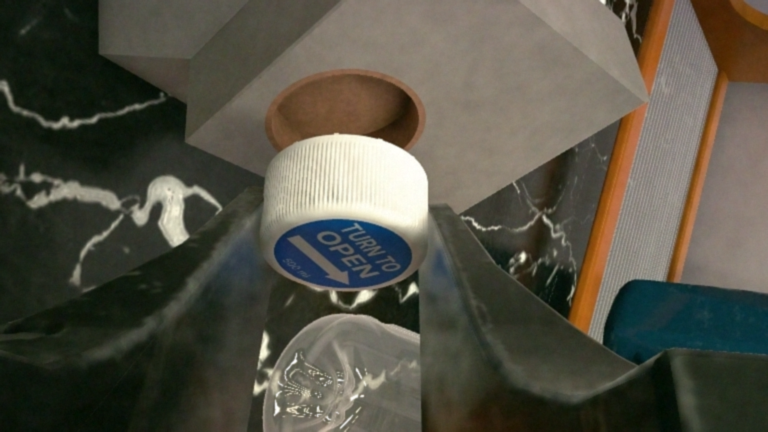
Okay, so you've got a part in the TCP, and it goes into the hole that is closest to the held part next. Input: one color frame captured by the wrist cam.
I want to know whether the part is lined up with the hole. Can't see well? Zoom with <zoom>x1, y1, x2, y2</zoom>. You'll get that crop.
<zoom>150, 0, 550, 400</zoom>
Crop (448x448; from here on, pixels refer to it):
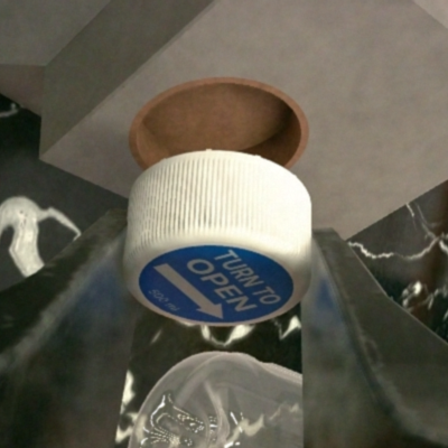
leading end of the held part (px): (220, 205)
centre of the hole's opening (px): (219, 140)
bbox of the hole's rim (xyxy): [136, 83, 301, 189]
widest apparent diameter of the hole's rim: 165 px
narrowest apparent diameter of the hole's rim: 106 px
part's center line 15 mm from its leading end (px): (216, 282)
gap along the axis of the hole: 0.0219 m
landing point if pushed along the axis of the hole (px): (213, 107)
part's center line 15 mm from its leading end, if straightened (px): (225, 282)
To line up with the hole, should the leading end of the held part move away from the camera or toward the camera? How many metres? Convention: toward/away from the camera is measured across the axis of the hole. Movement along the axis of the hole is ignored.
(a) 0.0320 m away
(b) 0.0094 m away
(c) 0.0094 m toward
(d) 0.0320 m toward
b
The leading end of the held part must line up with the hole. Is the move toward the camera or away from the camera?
away
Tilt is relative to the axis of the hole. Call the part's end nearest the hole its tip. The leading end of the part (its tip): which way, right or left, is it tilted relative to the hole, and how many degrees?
Right, 6°
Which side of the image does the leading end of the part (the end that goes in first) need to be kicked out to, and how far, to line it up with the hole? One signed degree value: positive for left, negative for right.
6°
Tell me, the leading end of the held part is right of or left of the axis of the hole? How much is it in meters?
left, 0.0007 m
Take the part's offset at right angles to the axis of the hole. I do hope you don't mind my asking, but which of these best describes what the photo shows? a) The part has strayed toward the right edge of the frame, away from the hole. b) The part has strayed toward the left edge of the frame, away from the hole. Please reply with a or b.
b
